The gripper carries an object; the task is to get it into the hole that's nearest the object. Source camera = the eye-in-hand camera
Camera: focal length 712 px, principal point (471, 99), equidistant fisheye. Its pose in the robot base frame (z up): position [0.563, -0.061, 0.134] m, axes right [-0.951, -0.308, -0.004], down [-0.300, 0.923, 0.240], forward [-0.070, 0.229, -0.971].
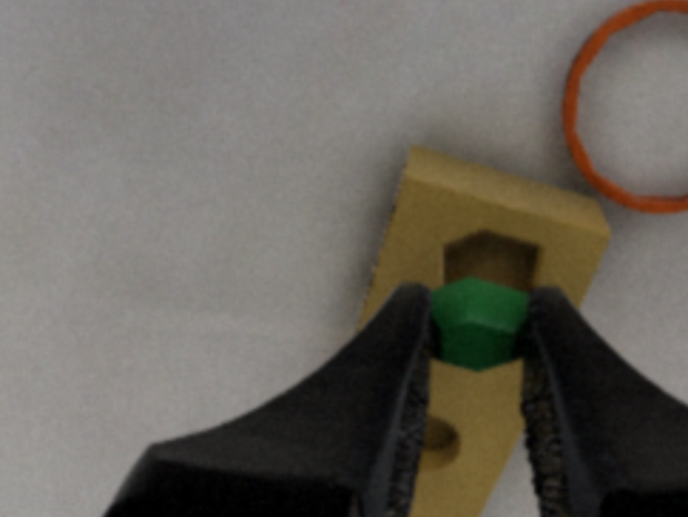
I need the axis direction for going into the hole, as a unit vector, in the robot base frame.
[0.00, 0.00, -1.00]
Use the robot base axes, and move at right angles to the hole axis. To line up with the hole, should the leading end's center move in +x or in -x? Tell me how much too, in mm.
-x, 4.5 mm
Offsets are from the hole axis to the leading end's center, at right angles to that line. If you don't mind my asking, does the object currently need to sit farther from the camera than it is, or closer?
farther
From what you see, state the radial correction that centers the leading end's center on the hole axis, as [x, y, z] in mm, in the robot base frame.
[-4.5, 4.6, 0.0]
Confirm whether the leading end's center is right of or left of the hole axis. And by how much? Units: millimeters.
Left, 2.7 mm
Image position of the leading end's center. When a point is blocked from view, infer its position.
(476, 309)
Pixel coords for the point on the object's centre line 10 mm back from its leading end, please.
(476, 338)
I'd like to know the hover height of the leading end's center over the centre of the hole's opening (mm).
25.2 mm
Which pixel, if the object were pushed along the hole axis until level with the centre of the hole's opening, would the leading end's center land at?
(476, 249)
